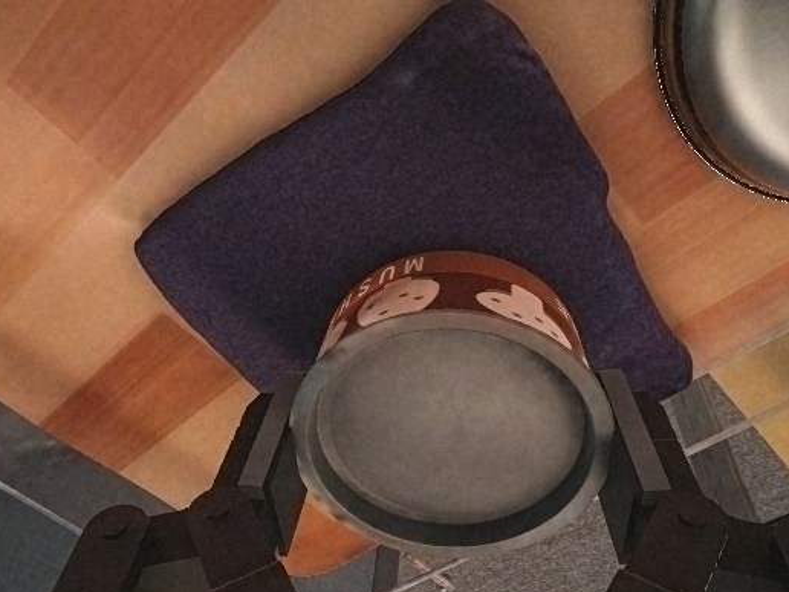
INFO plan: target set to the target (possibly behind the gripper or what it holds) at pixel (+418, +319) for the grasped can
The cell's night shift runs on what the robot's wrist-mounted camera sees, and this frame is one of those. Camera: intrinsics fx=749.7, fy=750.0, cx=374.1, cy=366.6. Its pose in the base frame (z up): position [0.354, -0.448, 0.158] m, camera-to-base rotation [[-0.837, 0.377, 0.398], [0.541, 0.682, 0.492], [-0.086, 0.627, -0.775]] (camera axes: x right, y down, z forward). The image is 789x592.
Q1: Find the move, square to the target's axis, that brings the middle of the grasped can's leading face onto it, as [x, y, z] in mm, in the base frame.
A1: [1.9, -12.0, 0.0]
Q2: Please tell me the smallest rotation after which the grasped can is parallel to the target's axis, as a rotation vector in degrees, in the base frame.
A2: [-4, 1, 0]
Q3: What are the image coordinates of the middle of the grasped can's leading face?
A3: (450, 364)
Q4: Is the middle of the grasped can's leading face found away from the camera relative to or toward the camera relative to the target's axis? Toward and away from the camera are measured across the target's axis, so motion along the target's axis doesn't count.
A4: away
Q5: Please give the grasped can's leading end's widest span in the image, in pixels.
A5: 256 px
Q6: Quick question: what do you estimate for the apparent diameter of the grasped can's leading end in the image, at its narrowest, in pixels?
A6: 209 px
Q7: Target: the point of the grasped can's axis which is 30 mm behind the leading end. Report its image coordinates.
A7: (447, 447)
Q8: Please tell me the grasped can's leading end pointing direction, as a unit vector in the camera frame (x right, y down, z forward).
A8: [0.10, -0.57, 0.81]
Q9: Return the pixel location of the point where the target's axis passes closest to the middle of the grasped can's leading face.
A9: (417, 333)
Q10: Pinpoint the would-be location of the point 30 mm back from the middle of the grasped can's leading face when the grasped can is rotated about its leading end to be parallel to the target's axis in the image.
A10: (448, 454)
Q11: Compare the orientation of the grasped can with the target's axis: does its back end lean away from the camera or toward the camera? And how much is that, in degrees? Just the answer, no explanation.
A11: toward, 4°
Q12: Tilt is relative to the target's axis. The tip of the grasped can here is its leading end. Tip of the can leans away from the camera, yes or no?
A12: Yes
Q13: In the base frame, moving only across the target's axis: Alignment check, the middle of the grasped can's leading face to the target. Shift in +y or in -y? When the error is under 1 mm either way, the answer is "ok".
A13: -y
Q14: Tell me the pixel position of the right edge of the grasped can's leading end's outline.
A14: (579, 371)
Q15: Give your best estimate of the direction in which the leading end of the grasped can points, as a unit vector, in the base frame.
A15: [0.02, 0.06, -1.00]
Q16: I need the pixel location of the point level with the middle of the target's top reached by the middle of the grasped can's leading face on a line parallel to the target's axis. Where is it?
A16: (450, 351)
